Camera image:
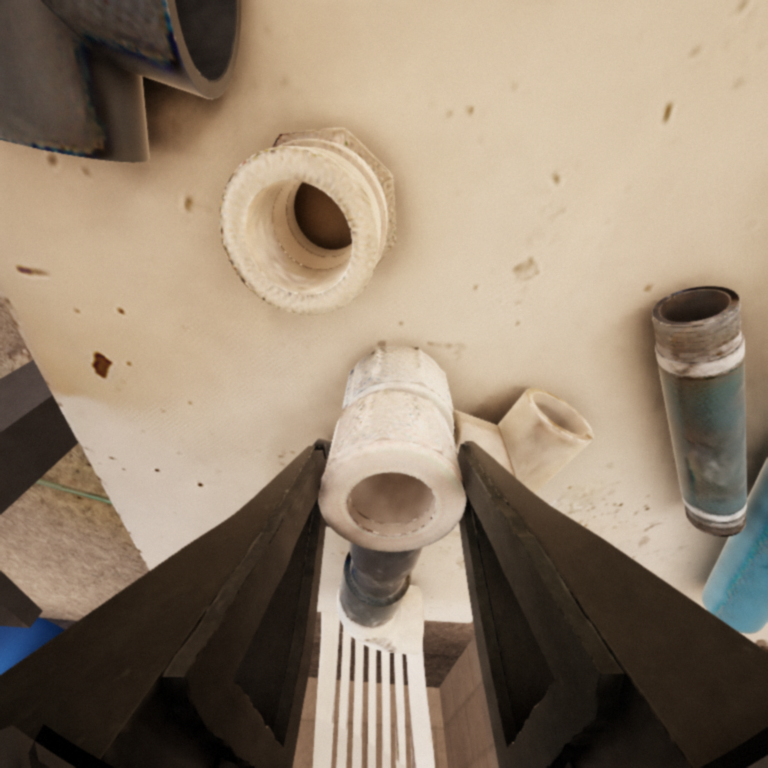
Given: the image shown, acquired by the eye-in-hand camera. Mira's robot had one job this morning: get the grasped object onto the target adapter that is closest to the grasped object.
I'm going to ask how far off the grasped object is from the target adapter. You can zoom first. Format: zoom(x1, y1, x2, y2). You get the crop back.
zoom(270, 340, 530, 600)
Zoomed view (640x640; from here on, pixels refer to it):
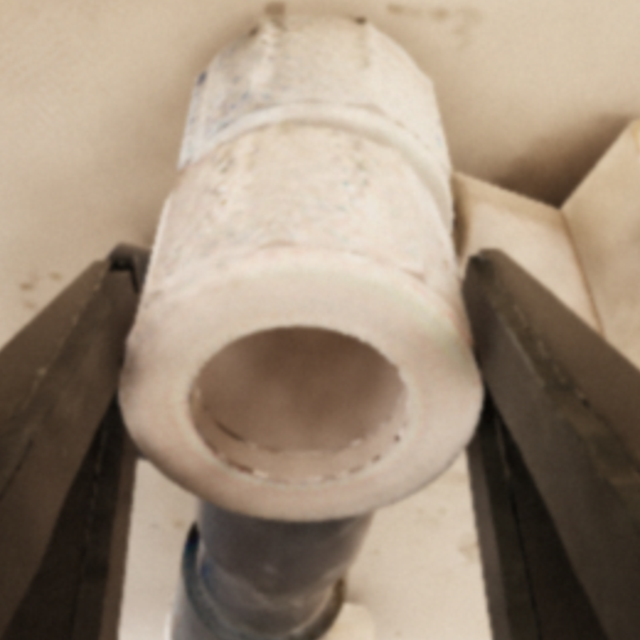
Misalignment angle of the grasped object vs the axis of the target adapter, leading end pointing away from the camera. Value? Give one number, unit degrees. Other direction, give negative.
6
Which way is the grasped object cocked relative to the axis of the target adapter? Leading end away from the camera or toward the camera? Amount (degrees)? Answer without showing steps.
6 degrees away
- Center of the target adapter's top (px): [313, 229]
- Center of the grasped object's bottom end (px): [300, 247]
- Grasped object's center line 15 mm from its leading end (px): [299, 327]
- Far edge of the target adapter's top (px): [312, 324]
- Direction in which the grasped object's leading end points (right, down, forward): [0.02, -0.48, 0.88]
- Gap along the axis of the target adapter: 3.0 mm
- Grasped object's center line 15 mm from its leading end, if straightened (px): [299, 336]
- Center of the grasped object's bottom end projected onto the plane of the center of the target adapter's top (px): [300, 231]
